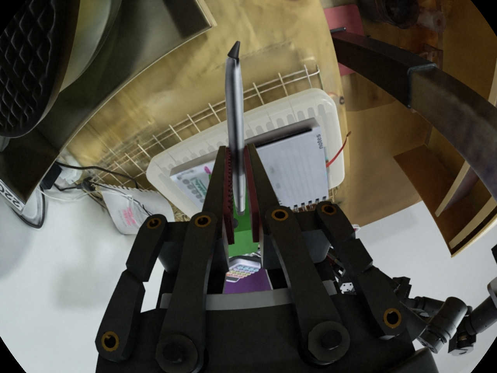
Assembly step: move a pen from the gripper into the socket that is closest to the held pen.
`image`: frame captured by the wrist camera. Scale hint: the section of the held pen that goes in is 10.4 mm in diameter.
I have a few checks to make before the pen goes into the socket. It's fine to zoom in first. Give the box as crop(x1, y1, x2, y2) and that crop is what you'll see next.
crop(190, 170, 290, 270)
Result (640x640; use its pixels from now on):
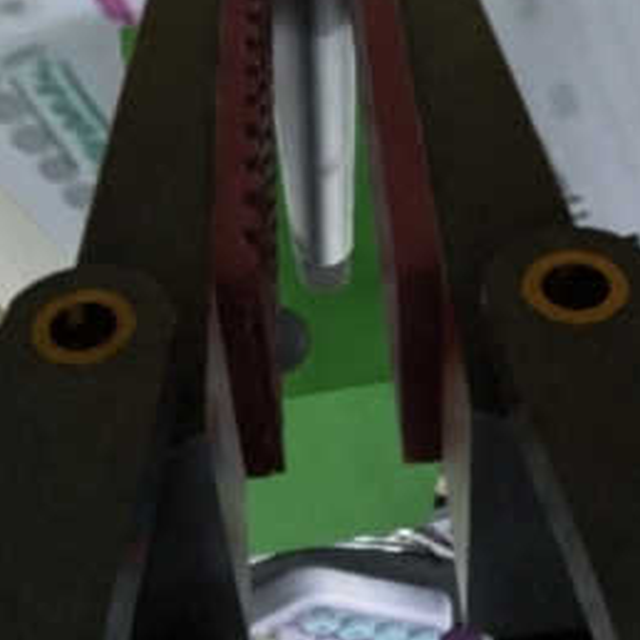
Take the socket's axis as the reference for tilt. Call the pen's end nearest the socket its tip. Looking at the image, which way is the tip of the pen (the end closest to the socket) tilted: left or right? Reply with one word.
right
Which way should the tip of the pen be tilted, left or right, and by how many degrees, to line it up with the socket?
Left, 3.5 degrees
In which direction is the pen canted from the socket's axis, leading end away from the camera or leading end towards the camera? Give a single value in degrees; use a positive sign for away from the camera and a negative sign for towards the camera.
-2.4
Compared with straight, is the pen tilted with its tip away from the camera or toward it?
It's tilted with its tip toward the camera.
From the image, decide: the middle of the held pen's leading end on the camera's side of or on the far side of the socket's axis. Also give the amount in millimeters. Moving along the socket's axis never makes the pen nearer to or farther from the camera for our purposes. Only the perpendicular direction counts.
Camera's side, 4 mm
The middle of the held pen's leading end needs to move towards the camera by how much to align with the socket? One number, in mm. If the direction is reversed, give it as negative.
-4
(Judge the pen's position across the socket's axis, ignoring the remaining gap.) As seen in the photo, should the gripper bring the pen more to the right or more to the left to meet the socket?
It should bring it more to the left.
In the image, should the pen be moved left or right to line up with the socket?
Left
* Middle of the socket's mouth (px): x=266, y=339
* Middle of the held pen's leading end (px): x=324, y=275
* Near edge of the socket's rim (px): x=265, y=373
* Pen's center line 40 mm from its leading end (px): x=311, y=79
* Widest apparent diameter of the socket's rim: 79 px
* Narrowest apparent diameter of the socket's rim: 66 px
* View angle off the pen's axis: 37.6°
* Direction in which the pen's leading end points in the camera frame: [0.01, 0.71, 0.71]
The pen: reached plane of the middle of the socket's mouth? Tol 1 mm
No
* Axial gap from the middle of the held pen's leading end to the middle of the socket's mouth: 24 mm
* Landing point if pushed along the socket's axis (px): x=321, y=360
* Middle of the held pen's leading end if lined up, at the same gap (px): x=263, y=253
